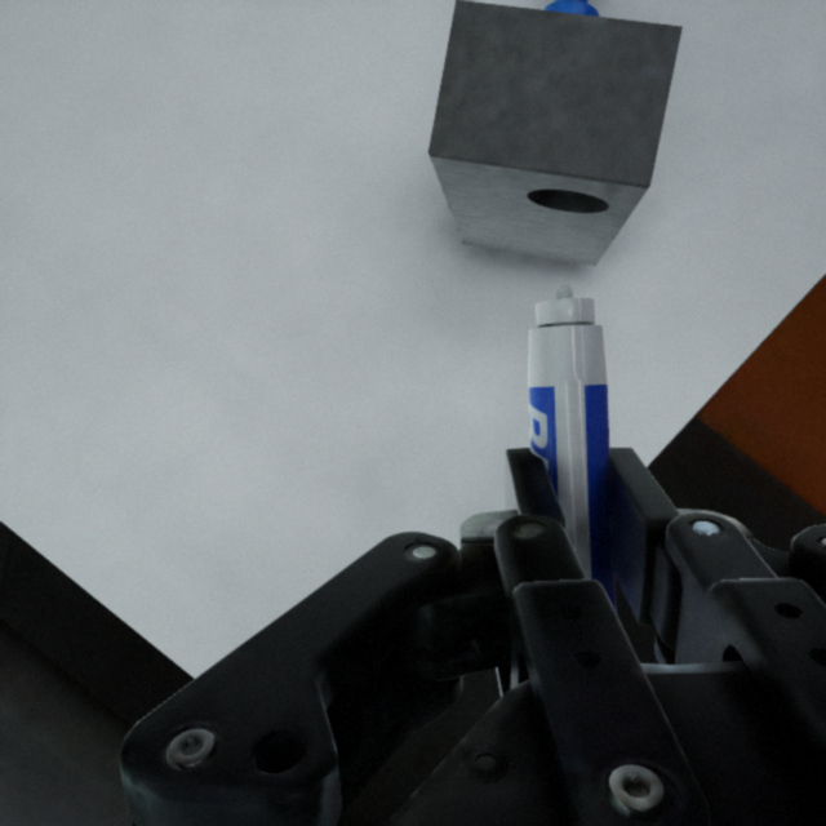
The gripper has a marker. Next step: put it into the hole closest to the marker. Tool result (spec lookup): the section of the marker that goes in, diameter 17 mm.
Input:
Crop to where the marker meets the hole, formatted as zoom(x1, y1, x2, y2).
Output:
zoom(300, 150, 730, 580)
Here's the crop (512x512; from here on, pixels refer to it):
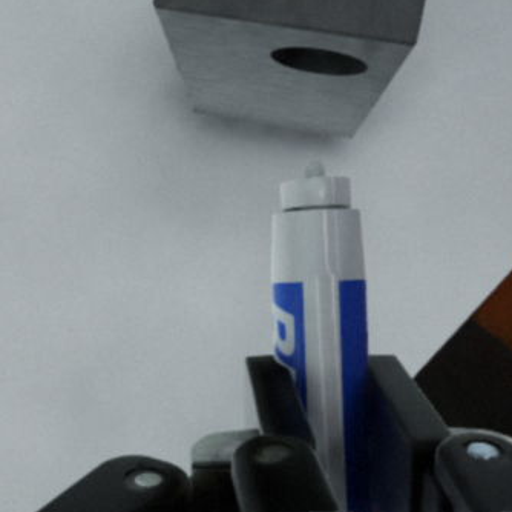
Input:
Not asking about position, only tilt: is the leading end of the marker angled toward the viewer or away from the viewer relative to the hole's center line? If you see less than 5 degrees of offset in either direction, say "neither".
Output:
neither
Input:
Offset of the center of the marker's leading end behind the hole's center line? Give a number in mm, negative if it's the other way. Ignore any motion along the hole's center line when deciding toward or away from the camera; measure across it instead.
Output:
-7
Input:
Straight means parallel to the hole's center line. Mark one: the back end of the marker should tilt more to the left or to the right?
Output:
left
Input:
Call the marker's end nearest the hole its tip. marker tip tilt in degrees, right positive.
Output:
-12.9
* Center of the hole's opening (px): [318, 61]
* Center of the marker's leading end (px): [314, 161]
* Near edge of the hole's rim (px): [320, 49]
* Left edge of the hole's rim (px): [270, 54]
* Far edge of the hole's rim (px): [316, 73]
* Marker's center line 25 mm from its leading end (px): [319, 297]
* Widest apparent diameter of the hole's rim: 98 px
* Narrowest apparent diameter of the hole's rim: 25 px
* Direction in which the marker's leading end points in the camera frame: [-0.04, -1.00, -0.02]
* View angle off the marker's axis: 82.0 degrees
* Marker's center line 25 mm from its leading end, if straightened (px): [288, 295]
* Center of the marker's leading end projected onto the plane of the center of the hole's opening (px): [335, 54]
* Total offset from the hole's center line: 8 mm
